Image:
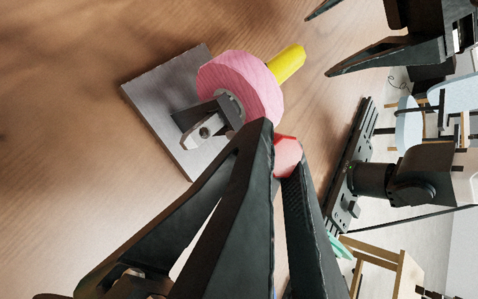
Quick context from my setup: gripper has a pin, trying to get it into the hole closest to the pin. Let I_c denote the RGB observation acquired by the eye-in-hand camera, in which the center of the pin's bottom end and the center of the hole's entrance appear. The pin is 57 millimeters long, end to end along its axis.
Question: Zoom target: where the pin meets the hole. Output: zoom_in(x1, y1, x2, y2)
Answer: zoom_in(190, 90, 290, 190)
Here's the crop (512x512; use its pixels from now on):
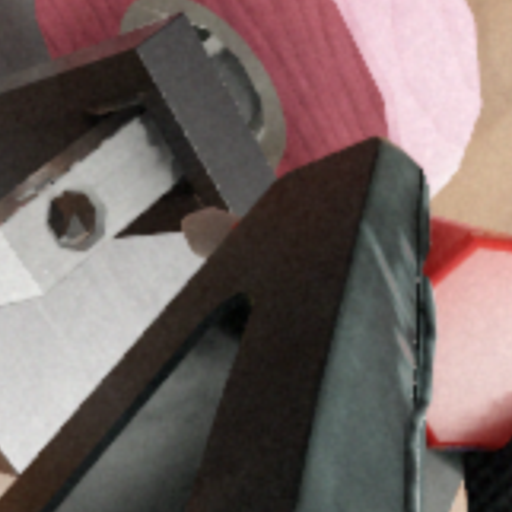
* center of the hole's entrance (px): [76, 216]
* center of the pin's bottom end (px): [190, 225]
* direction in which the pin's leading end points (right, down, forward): [-0.41, -0.21, 0.89]
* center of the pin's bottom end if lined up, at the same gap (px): [188, 201]
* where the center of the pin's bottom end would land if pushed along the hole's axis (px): [78, 236]
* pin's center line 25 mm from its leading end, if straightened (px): [342, 209]
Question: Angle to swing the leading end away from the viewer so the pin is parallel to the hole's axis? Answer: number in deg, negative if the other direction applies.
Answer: -16
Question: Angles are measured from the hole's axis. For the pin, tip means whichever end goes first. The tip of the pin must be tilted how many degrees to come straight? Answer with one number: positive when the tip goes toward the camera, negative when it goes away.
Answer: +16°
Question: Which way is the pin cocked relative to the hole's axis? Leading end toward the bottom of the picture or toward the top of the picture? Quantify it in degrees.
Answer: 10 degrees up
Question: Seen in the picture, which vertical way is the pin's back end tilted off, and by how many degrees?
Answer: Down, 10°
